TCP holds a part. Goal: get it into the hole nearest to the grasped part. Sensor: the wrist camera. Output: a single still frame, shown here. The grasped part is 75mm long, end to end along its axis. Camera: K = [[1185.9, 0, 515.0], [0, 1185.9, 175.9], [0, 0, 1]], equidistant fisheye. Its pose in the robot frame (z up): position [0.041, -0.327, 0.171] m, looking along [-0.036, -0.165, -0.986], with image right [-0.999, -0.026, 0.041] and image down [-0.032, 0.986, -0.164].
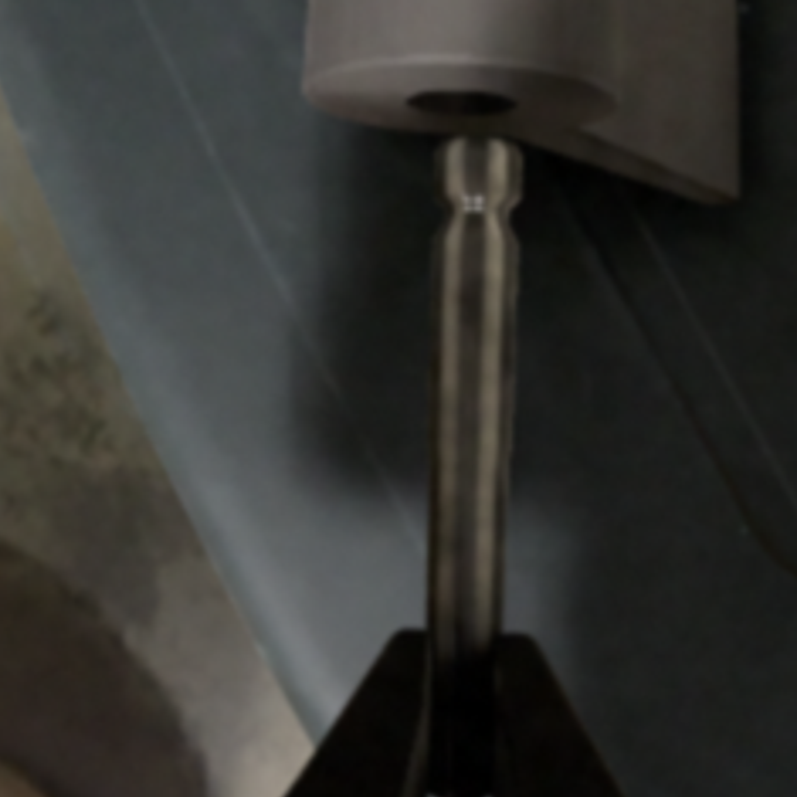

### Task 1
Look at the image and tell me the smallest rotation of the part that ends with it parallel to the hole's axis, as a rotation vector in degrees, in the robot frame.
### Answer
[3, 0, 0]
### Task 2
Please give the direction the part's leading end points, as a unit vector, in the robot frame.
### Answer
[0.00, -1.00, 0.04]
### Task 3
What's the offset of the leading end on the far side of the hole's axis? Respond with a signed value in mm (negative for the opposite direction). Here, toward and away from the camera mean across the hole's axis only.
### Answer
-4.0
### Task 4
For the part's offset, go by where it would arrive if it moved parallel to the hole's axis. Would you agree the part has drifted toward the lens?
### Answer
Yes
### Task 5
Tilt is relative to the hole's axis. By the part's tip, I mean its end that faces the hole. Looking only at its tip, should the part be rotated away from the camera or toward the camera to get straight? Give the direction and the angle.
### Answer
Away from the camera, 3°
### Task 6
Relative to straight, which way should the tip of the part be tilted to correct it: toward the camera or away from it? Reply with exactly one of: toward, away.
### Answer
away
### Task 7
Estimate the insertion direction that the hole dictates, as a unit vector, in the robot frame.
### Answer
[0.00, -1.00, 0.00]
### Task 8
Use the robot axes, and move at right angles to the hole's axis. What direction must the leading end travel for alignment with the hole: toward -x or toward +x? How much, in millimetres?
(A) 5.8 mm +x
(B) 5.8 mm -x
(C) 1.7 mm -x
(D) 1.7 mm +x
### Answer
D
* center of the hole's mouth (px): (461, 103)
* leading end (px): (478, 143)
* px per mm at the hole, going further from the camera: 2.4
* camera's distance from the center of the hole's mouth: 11.3 cm
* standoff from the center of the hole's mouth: 4.6 mm
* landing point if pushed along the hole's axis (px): (480, 94)
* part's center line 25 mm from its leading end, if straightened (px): (470, 420)
